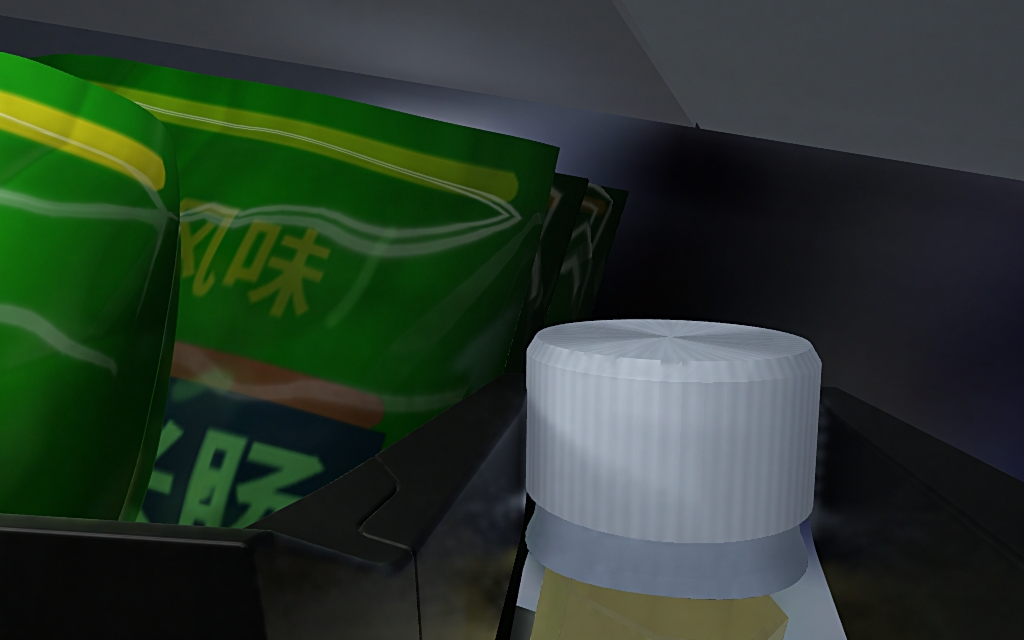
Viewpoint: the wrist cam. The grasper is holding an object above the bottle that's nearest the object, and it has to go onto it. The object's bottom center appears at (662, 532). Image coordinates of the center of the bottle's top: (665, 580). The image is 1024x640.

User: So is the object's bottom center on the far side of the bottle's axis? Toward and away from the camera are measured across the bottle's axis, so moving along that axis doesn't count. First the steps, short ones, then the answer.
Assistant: Bottom at (662, 532), bottle at (665, 580)
Gap along the axis ≈ 5.4 mm
Pushed straight on, it lands at (653, 569)
Its miss has a component of 7.5 px to the far side
Scale that way ≈ 3.26 px/mm
Offset = 7.5 / 3.26 = 2.3 mm
Final answer: yes
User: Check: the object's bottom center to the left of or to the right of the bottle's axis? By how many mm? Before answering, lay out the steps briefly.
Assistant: Bottom at (662, 532), bottle at (665, 580)
Gap along the axis ≈ 5.4 mm
Pushed straight on, it lands at (653, 569)
Its miss has a component of 13.4 px left
Scale that way ≈ 7.81 px/mm
Offset = 13.4 / 7.81 = 1.7 mm
Final answer: left, 1.7 mm
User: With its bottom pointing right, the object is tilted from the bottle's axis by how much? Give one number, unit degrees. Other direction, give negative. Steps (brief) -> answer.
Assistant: Bottom at (662, 532)
20 mm back along its center line: (667, 385)
If it were straight, that would be at (696, 389)
The difference has a component of 29.1 px left
At about 7.94 px/mm, that's 29.1 / 7.94 = 3.7 mm
Its top leans asin(3.7 / 20) = 11° that way, so its bottom points right
Final answer: 11
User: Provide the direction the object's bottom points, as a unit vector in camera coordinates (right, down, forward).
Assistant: [-0.01, 0.99, 0.13]
